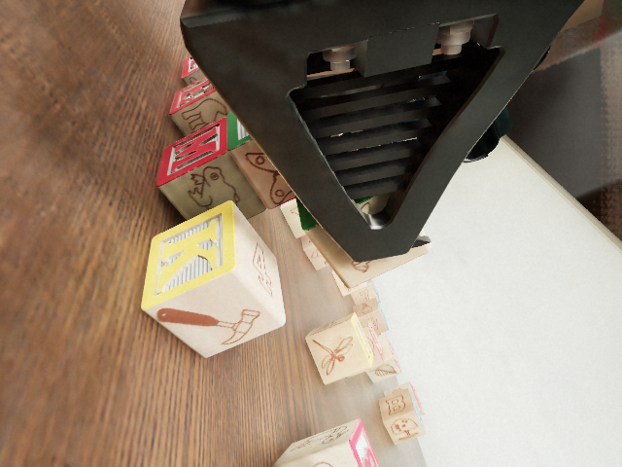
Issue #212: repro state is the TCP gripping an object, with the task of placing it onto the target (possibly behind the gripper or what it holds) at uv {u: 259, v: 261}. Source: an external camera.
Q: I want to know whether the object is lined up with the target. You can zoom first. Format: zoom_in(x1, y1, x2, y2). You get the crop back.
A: zoom_in(200, 150, 450, 400)
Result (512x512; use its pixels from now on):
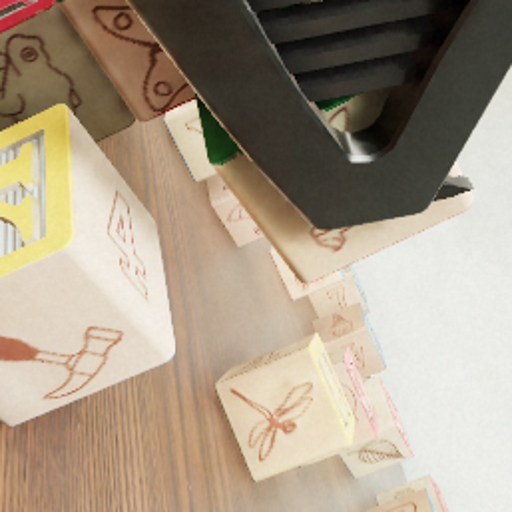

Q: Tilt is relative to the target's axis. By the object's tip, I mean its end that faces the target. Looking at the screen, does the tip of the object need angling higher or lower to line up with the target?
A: Higher

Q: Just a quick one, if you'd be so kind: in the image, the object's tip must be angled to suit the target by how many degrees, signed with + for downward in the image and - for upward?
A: -2.6°

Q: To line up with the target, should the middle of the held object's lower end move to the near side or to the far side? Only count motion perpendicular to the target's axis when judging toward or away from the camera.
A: near side

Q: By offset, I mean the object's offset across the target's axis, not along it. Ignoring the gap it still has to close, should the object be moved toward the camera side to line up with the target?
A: Yes

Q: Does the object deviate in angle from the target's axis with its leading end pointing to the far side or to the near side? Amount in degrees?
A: 3.2 degrees to the far side
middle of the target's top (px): (121,227)
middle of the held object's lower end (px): (242,168)
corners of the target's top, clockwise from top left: (66,98), (156,218), (178,359), (73,240)
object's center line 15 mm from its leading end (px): (327,125)
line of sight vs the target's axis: 73.3 degrees
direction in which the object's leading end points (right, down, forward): [-0.87, 0.44, 0.21]
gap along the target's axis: 19 mm
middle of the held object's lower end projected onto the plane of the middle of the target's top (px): (137,215)
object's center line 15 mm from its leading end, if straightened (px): (329,128)
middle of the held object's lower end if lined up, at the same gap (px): (235,176)
